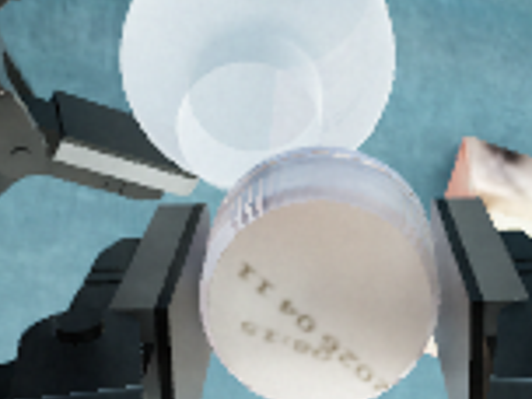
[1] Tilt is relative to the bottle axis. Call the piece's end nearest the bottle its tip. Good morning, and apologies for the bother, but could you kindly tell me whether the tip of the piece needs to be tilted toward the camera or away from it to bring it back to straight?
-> Toward
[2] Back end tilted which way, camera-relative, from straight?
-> Toward the camera.
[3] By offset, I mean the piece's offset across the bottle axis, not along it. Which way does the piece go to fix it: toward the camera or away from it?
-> Toward the camera, 5.6 mm.
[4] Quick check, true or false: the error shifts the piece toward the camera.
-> False
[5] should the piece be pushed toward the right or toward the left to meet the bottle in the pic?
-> toward the left
